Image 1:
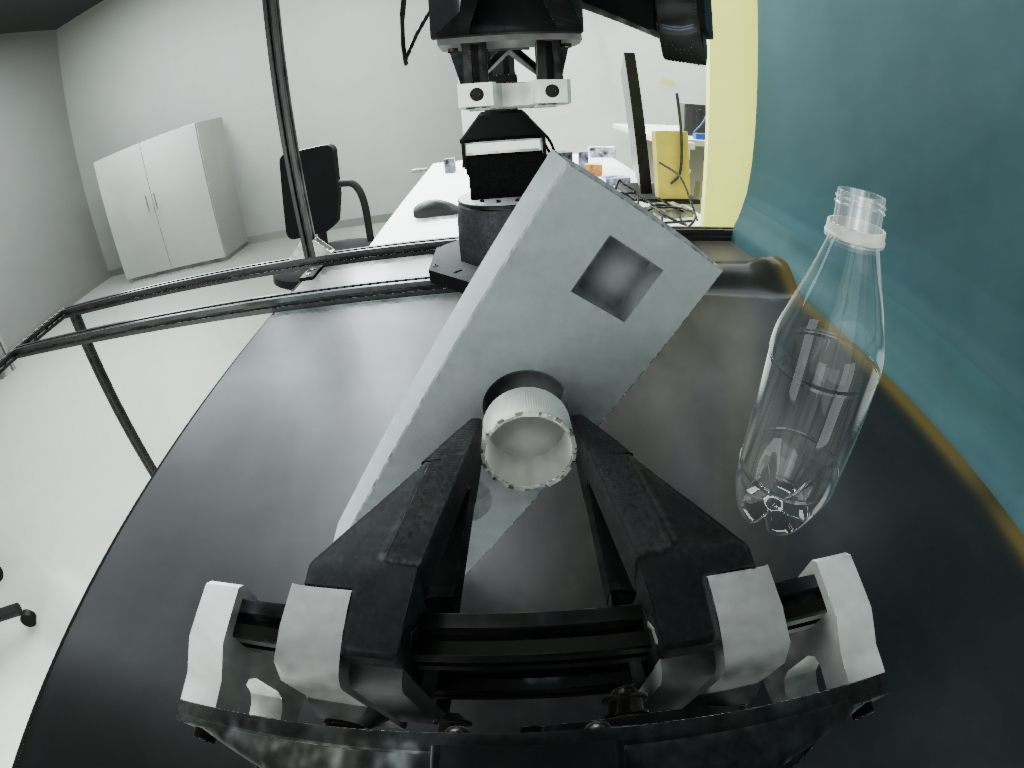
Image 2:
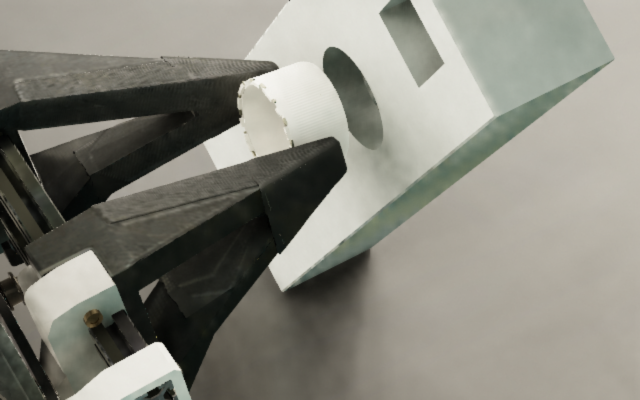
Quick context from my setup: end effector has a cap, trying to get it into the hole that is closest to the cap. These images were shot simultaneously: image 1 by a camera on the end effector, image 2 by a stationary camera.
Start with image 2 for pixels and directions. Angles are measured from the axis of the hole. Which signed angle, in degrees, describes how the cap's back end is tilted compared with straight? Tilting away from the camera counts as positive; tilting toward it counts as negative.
-4°
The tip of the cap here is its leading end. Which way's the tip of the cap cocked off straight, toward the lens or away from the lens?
Away
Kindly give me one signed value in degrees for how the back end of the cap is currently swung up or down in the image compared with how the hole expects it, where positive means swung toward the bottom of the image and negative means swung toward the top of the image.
-5°
